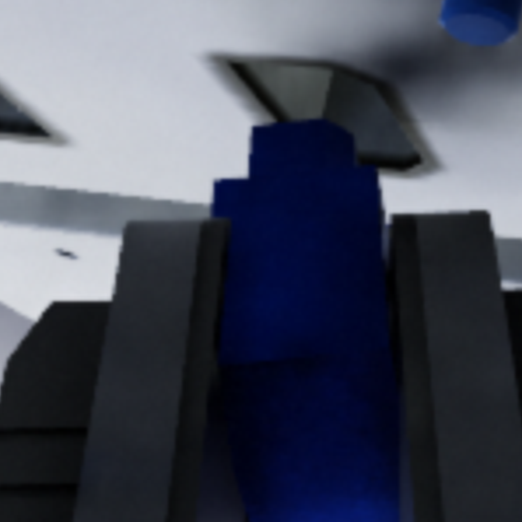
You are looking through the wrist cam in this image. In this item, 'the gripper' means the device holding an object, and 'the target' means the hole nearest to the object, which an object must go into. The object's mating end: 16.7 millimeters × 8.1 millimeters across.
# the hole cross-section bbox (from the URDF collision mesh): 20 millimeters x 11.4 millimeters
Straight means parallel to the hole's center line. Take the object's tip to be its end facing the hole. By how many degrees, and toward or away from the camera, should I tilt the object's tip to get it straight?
30 degrees, toward the camera.

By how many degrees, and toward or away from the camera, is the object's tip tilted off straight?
30 degrees, away from the camera.

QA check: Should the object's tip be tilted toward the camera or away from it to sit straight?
The tip should be tilted 30° toward the camera.

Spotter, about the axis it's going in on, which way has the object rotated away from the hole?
Clockwise

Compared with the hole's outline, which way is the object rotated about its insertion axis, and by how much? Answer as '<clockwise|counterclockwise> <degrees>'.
clockwise 8

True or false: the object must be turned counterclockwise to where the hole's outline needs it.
True

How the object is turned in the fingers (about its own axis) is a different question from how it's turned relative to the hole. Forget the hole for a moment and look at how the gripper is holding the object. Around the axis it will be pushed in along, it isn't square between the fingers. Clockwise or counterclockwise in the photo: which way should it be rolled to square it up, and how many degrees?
clockwise, 6 degrees

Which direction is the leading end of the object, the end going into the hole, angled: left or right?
left
